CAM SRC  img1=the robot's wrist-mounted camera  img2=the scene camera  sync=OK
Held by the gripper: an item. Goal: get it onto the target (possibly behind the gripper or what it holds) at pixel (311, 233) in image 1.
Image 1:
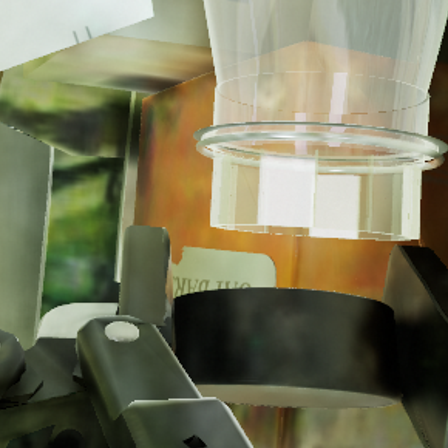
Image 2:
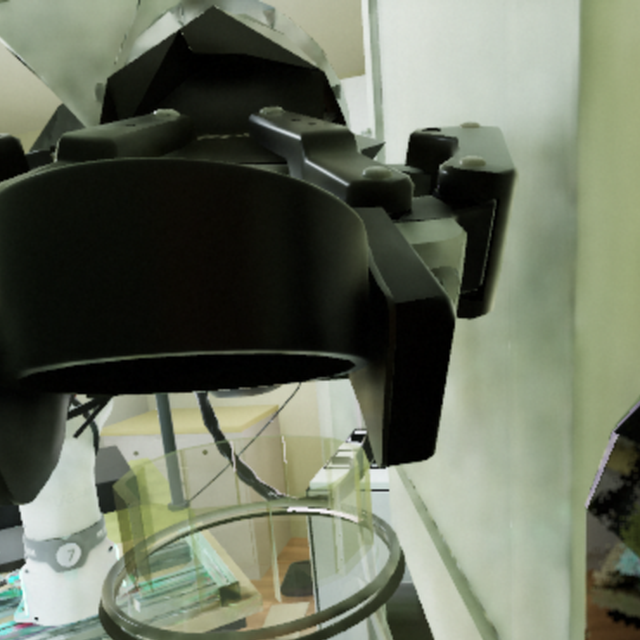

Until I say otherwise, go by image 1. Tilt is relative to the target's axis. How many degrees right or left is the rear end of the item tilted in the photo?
4° right.
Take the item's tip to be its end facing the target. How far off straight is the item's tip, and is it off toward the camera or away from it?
11°, away from the camera
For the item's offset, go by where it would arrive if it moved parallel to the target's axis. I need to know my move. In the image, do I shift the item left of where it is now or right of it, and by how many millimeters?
Right of it, 4.8 mm
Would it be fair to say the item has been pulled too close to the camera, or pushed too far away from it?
pushed
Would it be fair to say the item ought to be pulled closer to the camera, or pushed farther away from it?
pulled
